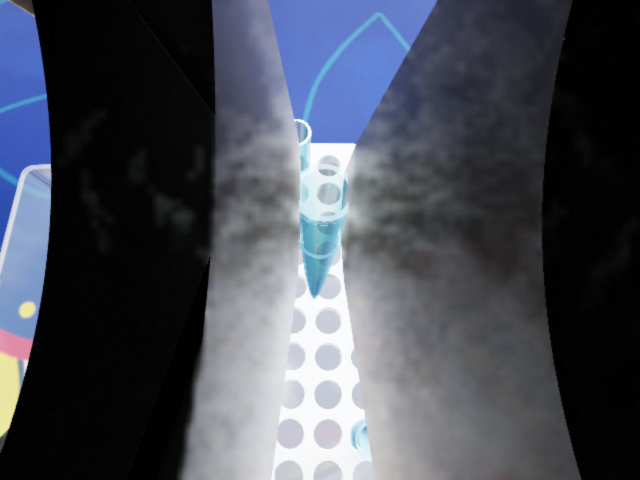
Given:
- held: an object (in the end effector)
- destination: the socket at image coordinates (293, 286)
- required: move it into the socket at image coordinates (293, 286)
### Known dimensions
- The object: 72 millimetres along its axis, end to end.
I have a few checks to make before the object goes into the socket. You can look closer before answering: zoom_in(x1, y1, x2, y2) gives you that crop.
zoom_in(260, 260, 360, 360)
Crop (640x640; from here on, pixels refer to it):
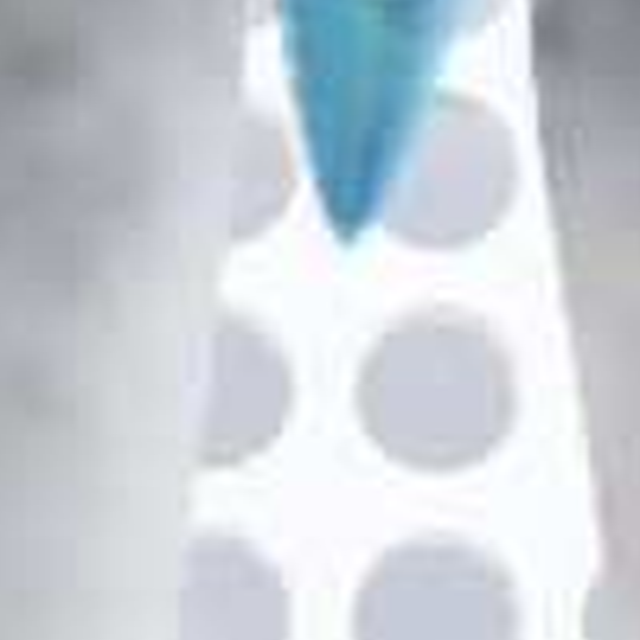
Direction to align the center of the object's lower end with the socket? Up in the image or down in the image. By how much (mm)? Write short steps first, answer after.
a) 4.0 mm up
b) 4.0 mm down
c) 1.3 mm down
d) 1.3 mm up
Bottom at (346,237), socket at (215,167)
Gap along the axis ≈ 2.8 mm
Pushed straight in, it lands at (346,250)
Its miss has a component of 82.4 px down in the image
Scale that way ≈ 20.6 px/mm
Offset = 82.4 / 20.6 = 4.0 mm
Final answer: a
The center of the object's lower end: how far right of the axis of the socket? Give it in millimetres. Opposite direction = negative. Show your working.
Bottom at (346,237), socket at (215,167)
Gap along the axis ≈ 2.8 mm
Pushed straight in, it lands at (346,250)
Its miss has a component of 131.7 px right
Scale that way ≈ 21.01 px/mm
Offset = 131.7 / 21.01 = 6.3 mm
Final answer: 6.3
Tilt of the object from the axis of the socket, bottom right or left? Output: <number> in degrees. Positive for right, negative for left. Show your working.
Bottom at (346,237)
30 mm back along its center line: (363,59)
If it were straight, that would be at (347,60)
The difference has a component of 15.7 px right
At about 27.19 px/mm, that's 15.7 / 27.19 = 0.6 mm
Its top leans asin(0.6 / 30) = 1° that way, so its bottom points left
Final answer: -1
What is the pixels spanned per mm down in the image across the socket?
20.4
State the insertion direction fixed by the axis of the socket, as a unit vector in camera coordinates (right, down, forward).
[-0.01, 0.34, 0.94]
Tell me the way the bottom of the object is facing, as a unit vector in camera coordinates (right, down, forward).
[-0.03, 0.34, 0.94]
